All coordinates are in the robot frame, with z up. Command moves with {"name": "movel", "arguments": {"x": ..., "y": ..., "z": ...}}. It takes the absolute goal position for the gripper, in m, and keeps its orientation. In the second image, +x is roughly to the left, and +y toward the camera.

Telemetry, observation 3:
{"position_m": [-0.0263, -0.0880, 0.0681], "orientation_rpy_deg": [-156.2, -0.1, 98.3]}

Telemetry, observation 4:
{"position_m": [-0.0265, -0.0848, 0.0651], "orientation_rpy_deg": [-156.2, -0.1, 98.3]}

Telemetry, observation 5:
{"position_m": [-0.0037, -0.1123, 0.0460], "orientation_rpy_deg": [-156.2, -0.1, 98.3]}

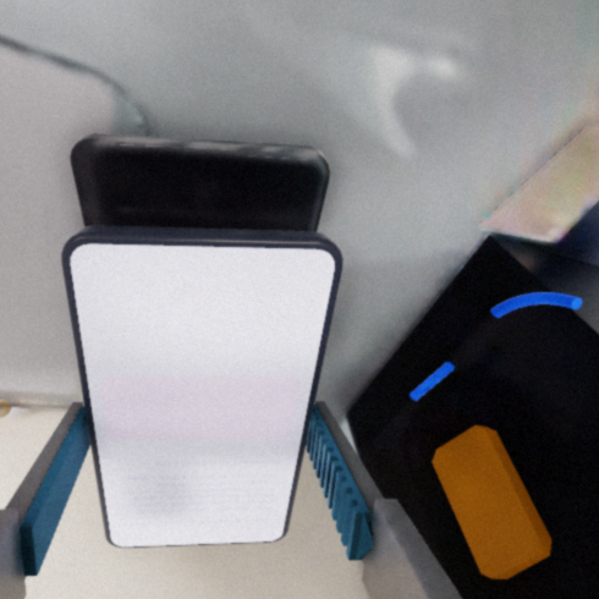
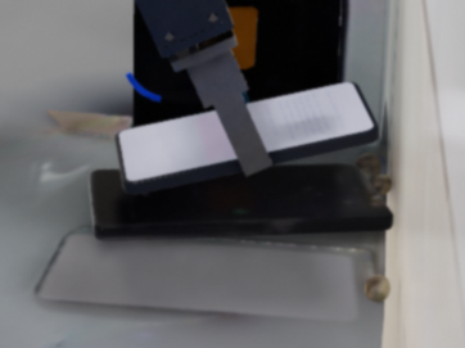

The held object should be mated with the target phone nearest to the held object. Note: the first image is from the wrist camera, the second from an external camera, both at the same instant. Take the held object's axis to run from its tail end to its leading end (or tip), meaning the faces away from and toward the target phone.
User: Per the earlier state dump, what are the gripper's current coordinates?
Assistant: [-0.0037, -0.1123, 0.0460]
